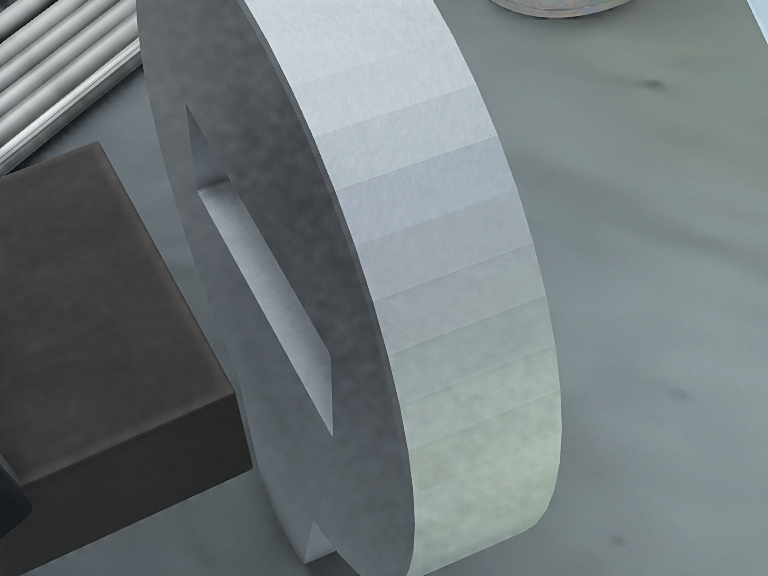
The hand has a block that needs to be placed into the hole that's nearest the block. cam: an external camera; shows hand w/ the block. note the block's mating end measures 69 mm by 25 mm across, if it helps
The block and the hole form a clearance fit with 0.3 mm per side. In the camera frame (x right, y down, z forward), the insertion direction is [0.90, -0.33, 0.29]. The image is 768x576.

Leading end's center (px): [173, 297]
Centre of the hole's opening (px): [256, 264]
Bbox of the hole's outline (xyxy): [185, 102, 333, 438]
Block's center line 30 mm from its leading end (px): [22, 360]
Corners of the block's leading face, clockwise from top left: [97, 138], [236, 391], [255, 469], [123, 222]
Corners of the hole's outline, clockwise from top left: [185, 102], [330, 355], [333, 438], [197, 191]
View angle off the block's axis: 84°
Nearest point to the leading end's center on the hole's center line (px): [172, 294]
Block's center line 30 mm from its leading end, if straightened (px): [19, 352]
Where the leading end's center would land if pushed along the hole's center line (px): [257, 268]
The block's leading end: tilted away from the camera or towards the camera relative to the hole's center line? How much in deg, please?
Towards, 2°
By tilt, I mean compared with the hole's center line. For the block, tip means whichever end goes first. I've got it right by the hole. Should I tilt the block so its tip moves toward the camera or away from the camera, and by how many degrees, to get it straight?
Tip away from the camera, 2°
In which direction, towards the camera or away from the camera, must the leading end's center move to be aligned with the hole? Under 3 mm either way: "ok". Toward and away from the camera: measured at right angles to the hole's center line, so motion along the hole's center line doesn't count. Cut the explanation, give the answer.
ok
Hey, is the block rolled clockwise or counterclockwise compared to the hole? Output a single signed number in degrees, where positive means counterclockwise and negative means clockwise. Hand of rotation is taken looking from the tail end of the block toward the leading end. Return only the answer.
1
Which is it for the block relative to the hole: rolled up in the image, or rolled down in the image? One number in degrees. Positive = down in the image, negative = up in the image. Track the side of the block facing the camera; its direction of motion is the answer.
-1
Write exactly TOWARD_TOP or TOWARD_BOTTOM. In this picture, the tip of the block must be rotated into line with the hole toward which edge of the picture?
TOWARD_BOTTOM
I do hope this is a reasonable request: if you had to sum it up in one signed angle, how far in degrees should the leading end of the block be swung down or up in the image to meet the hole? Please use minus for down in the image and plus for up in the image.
-3°
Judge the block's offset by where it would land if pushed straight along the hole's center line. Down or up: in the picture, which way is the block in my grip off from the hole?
down
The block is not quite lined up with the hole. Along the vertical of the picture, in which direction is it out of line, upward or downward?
Downward
